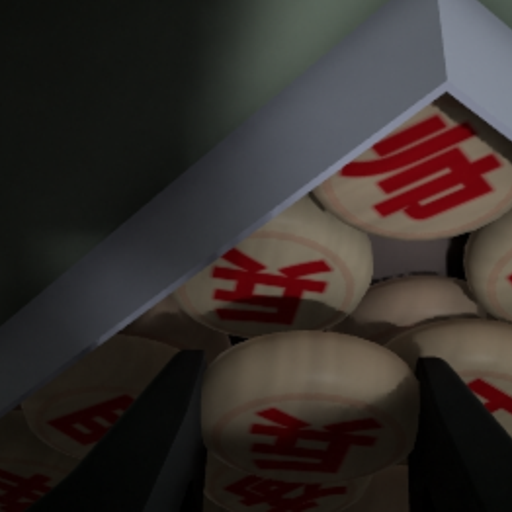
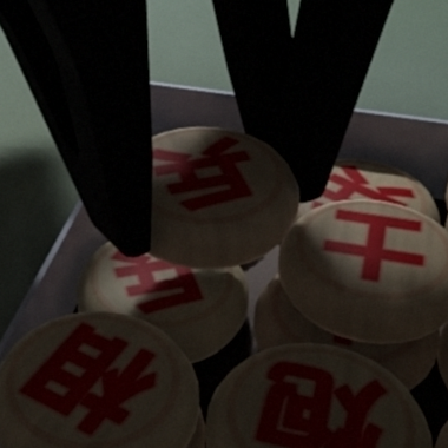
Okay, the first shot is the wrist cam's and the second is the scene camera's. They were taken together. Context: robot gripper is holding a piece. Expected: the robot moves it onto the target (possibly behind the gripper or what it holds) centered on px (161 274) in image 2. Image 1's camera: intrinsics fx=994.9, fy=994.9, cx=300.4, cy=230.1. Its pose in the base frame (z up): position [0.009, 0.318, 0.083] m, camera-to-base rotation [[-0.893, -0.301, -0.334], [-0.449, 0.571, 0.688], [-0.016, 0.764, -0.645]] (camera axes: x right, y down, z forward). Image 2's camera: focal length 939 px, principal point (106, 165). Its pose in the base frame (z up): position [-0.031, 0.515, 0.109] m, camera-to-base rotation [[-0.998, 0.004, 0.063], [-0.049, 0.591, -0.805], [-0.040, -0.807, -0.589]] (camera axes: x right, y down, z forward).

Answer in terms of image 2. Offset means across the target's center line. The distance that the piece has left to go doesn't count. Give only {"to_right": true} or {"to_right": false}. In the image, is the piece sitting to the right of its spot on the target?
{"to_right": true}
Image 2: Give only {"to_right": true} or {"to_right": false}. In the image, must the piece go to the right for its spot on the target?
{"to_right": false}
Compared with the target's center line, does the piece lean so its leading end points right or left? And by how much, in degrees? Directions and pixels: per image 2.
0 degrees
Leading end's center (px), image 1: (309, 381)
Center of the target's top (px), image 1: (265, 289)
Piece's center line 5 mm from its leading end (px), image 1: (309, 419)
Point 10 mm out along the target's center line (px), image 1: (261, 358)
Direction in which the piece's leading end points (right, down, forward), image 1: [0.02, -0.78, 0.63]
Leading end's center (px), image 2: (203, 215)
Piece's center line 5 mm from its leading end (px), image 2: (204, 189)
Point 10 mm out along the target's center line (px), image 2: (161, 224)
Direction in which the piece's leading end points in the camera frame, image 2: [0.04, 0.79, 0.61]
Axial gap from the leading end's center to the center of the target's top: 1.15 cm
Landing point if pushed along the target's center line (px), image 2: (202, 273)
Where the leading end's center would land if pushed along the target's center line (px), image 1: (310, 302)
